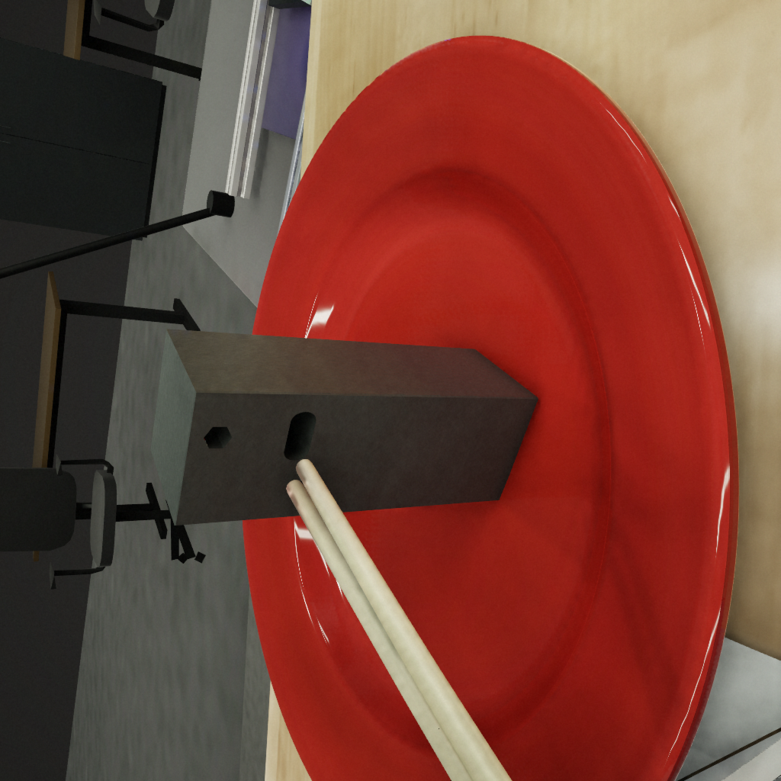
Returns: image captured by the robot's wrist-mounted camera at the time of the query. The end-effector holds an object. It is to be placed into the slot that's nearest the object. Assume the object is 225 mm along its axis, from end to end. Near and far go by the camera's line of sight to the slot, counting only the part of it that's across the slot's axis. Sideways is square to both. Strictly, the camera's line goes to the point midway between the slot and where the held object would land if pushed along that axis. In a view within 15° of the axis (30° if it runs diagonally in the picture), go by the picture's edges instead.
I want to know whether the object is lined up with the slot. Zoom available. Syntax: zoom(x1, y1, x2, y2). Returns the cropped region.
zoom(120, 350, 390, 620)
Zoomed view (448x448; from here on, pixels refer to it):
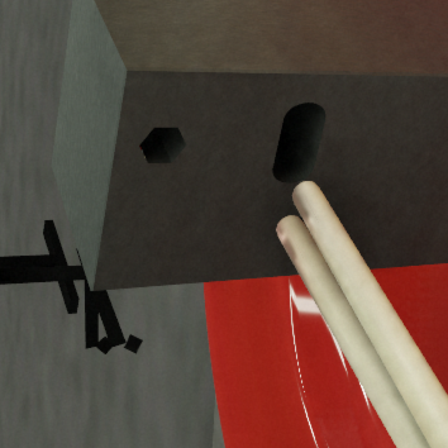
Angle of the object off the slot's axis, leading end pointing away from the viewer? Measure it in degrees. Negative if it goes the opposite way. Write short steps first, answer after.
If it were straight, the object would be seen about 40° from end-on
It's seen about 60° from end-on
Its back end leans 60 - 40 = 20° away from the viewer, so its leading end points toward the viewer
=> -20
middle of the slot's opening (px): (299, 143)
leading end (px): (293, 204)
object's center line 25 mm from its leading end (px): (386, 359)
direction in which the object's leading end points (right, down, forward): [-0.52, -0.68, 0.51]
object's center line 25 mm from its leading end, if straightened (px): (366, 325)
